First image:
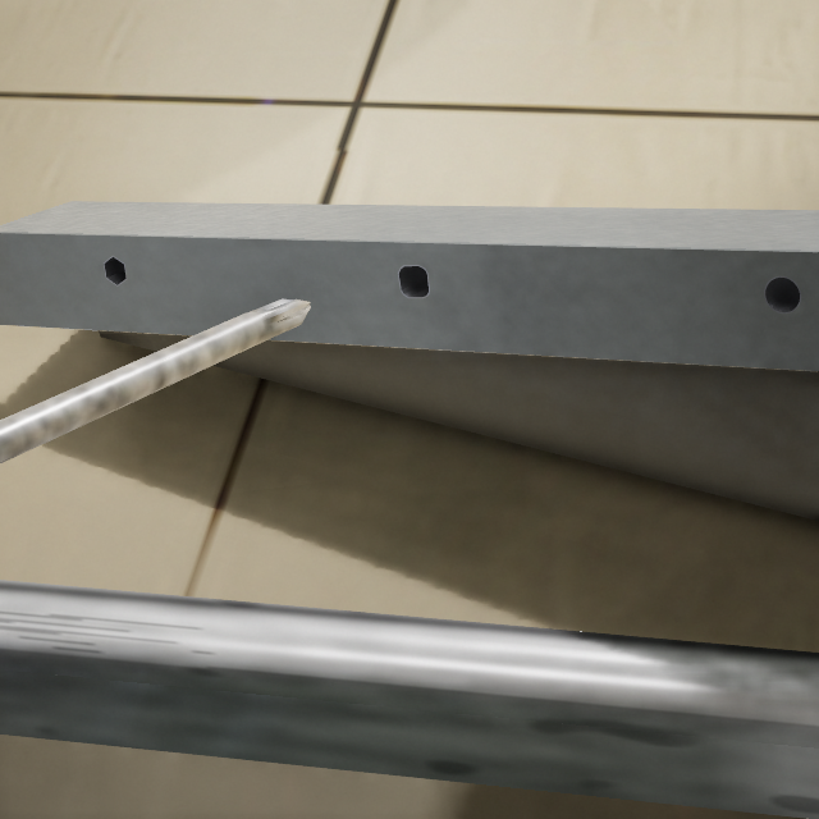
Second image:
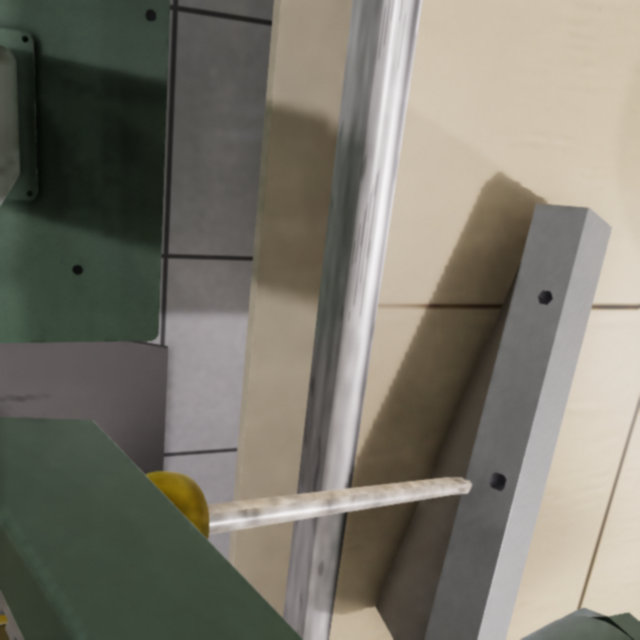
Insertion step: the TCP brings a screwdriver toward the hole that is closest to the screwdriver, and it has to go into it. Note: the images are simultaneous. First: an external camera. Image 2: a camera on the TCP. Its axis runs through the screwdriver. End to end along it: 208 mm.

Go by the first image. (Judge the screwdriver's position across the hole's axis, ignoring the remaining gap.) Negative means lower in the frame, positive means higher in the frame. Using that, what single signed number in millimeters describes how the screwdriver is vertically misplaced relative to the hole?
+4.6 mm
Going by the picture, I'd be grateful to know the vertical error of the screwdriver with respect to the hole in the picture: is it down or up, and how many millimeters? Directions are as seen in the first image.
Up, 4.6 mm
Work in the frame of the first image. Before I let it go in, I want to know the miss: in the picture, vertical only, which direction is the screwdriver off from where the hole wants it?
Up
